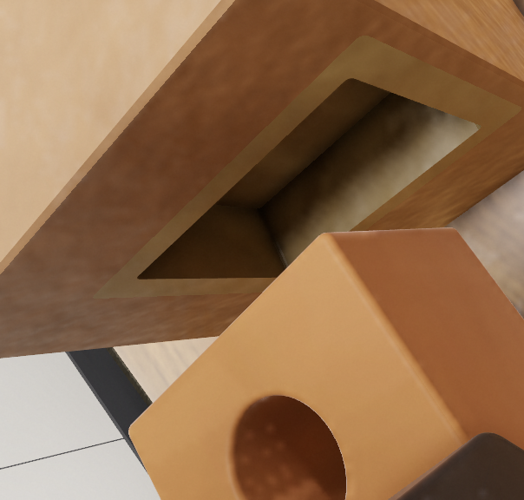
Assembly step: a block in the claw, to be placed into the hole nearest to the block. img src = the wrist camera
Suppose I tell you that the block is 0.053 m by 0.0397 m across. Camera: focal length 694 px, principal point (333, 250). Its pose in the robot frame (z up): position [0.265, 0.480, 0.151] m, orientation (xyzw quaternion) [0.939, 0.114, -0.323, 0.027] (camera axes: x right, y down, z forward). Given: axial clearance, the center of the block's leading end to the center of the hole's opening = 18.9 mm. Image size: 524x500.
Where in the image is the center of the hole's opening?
(312, 201)
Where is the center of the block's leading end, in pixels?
(294, 323)
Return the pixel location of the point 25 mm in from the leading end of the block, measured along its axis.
(373, 452)
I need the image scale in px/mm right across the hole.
5.6
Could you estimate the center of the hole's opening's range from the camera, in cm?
12.5 cm
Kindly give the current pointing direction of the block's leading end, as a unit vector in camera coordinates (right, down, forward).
[-0.53, -0.79, 0.32]
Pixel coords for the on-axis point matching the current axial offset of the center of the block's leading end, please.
(355, 293)
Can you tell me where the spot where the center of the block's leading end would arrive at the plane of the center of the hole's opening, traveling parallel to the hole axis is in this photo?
(253, 230)
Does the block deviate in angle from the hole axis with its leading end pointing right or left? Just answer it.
left
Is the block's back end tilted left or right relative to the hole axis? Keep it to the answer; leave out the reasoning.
right
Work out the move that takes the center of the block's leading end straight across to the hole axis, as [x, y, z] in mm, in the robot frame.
[7.2, 7.2, -5.9]
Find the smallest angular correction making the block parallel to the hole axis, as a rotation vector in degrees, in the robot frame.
[-3, -3, -6]
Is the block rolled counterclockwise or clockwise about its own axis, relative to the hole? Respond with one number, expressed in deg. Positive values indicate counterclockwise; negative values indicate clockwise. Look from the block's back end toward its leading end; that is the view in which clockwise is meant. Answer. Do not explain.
0
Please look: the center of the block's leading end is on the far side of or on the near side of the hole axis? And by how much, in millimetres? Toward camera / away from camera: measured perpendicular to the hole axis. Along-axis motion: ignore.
far side, 1.2 mm
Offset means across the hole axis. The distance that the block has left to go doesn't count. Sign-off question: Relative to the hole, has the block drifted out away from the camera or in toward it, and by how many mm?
Out away from the camera, 1.2 mm
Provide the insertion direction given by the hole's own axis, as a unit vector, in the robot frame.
[-0.71, 0.71, 0.00]
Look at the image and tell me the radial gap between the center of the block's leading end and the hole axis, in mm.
11.8 mm
